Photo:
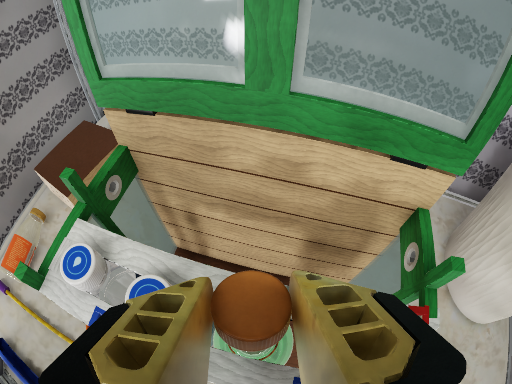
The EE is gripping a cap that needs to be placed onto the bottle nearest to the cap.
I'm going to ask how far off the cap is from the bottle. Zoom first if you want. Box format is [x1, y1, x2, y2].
[210, 244, 350, 384]
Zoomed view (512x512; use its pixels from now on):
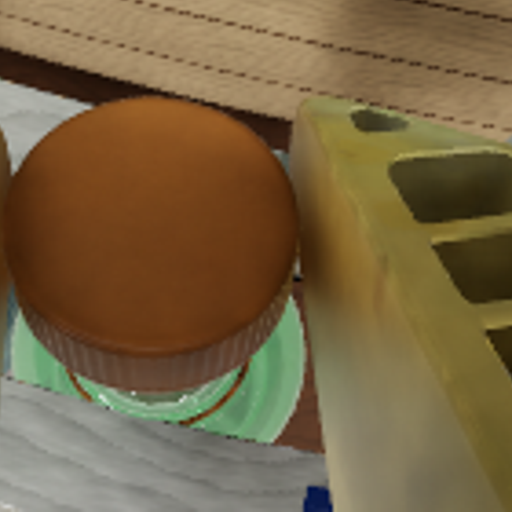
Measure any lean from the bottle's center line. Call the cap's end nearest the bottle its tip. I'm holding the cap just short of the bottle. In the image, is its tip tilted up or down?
Down
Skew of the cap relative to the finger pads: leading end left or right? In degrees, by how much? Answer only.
Left, 1°
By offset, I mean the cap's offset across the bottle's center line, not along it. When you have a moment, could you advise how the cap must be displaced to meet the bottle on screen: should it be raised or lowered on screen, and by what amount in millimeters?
Lowered, 4.7 mm
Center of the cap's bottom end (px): (152, 264)
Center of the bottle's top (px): (156, 331)
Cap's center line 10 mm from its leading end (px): (150, 225)
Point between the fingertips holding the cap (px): (149, 150)
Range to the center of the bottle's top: 13.8 cm
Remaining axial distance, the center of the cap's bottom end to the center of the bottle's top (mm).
Can't tell exactly when looking along the axis: about 28 to 43 mm. A side view would help.
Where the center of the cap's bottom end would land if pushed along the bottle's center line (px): (152, 300)
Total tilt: 15°
